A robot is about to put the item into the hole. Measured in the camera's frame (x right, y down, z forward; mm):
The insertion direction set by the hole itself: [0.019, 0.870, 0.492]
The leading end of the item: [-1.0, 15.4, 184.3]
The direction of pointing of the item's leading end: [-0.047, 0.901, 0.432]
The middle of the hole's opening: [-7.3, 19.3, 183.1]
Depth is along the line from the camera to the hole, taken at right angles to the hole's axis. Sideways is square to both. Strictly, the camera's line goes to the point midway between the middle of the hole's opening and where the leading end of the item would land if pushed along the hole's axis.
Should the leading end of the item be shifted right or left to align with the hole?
Left

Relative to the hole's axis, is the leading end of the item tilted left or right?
Left

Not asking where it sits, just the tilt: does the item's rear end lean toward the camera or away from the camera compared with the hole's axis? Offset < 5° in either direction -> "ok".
ok

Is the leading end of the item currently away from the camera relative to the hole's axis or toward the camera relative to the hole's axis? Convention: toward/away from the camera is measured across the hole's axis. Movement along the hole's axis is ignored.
Away
